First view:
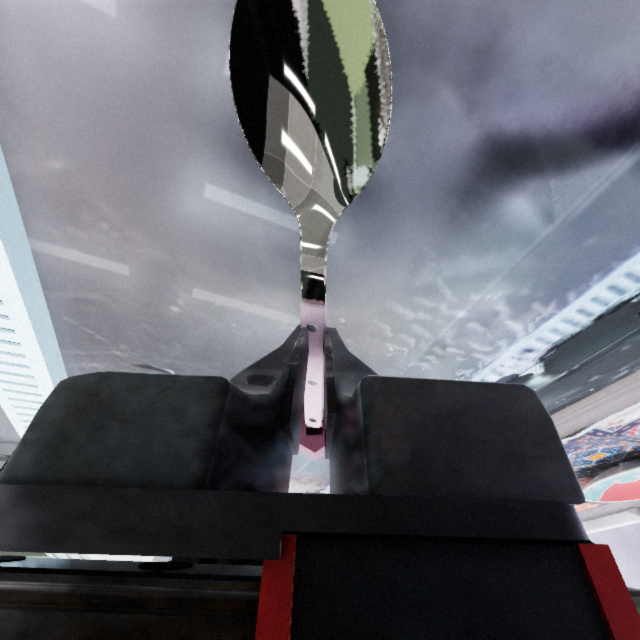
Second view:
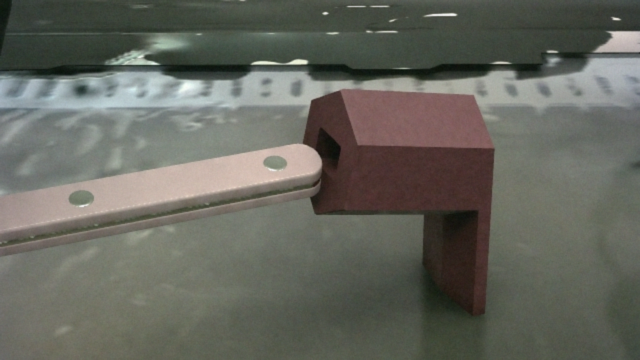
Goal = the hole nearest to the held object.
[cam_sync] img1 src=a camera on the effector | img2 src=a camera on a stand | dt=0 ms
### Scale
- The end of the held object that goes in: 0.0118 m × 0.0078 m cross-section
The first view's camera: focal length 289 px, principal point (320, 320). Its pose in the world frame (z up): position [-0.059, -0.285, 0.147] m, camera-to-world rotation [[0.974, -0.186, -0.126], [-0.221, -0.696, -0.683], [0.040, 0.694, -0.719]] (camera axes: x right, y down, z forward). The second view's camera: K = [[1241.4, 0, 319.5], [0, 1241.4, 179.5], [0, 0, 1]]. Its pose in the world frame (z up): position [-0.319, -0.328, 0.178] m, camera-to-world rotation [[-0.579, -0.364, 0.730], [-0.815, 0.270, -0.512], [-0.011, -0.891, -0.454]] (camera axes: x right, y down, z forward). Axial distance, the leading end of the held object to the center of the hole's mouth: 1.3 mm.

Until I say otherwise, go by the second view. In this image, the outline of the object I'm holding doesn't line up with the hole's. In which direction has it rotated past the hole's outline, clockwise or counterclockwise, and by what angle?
Clockwise, 14.7°.

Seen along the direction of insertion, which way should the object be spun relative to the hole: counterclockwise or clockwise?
It should be spun counterclockwise.

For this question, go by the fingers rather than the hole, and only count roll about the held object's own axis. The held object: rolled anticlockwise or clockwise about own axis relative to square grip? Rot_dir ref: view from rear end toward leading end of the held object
clockwise

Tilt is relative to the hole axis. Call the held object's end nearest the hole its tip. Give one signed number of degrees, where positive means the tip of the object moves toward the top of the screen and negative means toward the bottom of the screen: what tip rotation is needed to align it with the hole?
-10.5

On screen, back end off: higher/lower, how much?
Lower, 10.5°

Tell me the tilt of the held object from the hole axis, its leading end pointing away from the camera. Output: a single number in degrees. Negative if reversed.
-5.6

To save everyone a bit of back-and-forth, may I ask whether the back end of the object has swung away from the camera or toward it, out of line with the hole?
Away

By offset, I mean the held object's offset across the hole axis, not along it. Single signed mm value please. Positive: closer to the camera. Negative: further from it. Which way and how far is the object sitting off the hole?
-1.4

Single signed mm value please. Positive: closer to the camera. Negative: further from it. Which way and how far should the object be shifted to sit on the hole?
1.4

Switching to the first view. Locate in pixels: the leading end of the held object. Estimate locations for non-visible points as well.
(314, 422)

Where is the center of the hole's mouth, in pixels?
(314, 428)

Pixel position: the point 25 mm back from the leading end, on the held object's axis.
(314, 405)

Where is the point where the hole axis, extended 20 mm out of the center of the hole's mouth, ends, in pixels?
(313, 421)

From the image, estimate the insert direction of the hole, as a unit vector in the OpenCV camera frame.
[-0.01, 0.56, 0.83]

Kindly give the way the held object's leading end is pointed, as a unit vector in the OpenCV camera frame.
[-0.01, 0.71, 0.70]

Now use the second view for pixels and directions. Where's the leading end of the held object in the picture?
(319, 167)

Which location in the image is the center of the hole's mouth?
(327, 153)

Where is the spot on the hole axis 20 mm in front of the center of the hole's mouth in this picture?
(248, 151)

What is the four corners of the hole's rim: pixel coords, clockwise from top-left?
(320, 125), (341, 146), (334, 181), (313, 159)

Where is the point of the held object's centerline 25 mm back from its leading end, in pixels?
(218, 185)

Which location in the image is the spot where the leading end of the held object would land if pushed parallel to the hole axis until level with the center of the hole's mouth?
(324, 167)

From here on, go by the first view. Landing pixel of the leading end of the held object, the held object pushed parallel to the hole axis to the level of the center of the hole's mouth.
(314, 423)

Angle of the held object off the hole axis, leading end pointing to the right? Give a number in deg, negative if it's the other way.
-0.5
